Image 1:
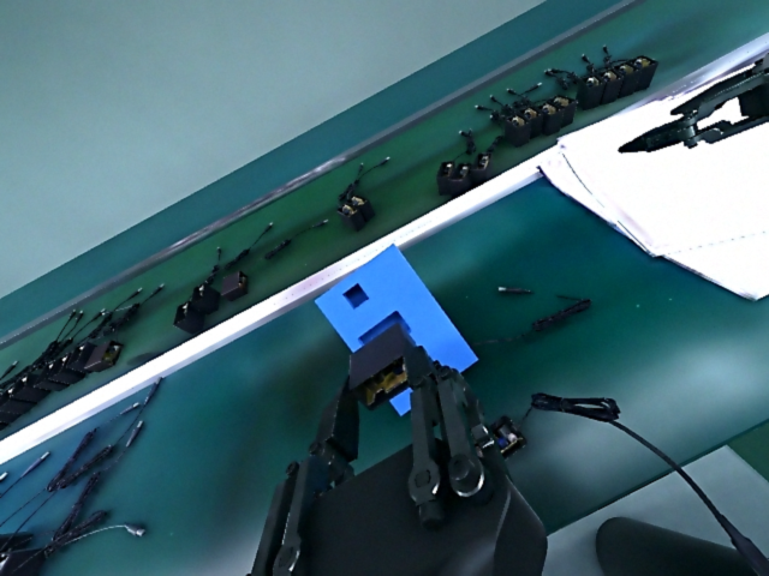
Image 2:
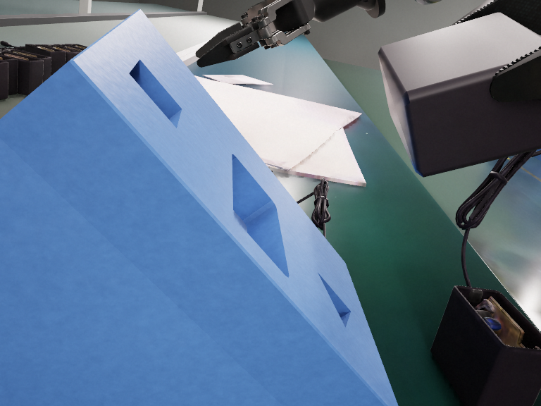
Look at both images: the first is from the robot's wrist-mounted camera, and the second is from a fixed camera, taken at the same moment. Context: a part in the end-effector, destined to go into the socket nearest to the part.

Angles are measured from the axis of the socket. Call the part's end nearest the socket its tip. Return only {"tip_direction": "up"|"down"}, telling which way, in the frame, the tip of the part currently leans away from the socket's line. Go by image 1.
{"tip_direction": "up"}
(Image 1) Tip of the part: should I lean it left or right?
Right.
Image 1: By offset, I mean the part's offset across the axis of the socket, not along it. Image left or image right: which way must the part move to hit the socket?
Image right
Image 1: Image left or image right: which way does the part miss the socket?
Image left
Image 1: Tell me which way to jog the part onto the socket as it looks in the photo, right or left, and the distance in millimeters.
Right, 2.7 millimeters
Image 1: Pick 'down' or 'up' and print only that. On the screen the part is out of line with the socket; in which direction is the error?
up
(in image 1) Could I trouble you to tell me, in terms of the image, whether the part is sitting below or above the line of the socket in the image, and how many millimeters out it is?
Above, 1.4 mm
